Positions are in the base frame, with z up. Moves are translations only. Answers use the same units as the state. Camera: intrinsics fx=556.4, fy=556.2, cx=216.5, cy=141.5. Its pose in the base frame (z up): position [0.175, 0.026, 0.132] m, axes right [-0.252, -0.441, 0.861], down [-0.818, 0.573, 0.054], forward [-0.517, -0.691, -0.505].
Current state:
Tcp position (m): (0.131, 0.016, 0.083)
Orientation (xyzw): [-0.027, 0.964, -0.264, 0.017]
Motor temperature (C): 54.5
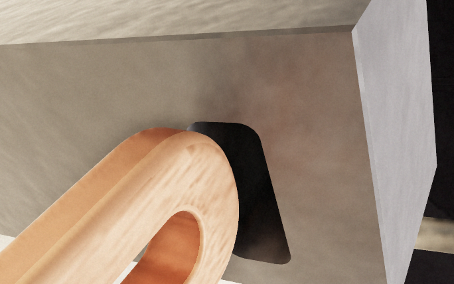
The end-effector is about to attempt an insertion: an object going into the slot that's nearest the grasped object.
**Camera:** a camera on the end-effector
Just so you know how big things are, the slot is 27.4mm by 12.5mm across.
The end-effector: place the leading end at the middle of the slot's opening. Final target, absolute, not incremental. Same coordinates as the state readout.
(0.124, 0.014, 0.084)
